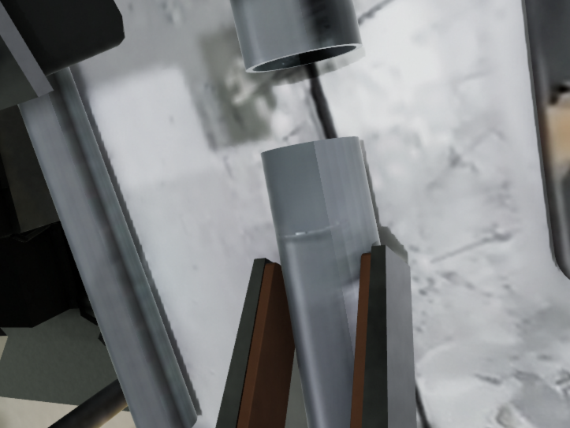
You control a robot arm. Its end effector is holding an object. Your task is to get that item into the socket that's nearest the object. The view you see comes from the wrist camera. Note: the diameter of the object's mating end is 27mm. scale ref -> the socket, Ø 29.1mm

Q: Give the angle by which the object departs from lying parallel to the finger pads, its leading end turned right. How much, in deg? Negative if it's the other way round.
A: 0

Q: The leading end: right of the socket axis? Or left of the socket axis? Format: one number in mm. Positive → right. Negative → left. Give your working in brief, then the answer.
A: Leading end at (310, 145), socket at (304, 57)
Gap along the axis ≈ 23.8 mm
Pushed straight in, it lands at (289, 59)
Its miss has a component of 14.7 px left
Scale that way ≈ 3.68 px/mm
Offset = 14.7 / 3.68 = 4.0 mm
Answer: -4.0

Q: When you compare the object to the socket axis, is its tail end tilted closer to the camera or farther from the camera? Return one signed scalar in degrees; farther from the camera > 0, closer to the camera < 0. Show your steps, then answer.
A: If it were straight, the object would be seen about 94° from end-on
It's seen about 86° from end-on
Its tail end leans 94 - 86 = 8° closer to the camera, so its leading end points farther from the camera
Answer: -8

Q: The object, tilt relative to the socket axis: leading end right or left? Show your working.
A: Leading end at (310, 145)
50 mm back along its center line: (341, 331)
If it were straight, that would be at (351, 318)
The difference has a component of 11.4 px left
At about 3.68 px/mm, that's 11.4 / 3.68 = 3.1 mm
Its tail end leans asin(3.1 / 50) = 4° that way, so its leading end points right
Answer: Right
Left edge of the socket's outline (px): (251, 69)
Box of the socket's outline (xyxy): [252, 43, 355, 69]
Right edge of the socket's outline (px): (356, 45)
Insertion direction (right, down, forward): [-0.23, -0.97, -0.08]
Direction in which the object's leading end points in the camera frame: [-0.17, -0.98, 0.07]
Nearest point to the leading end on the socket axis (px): (323, 141)
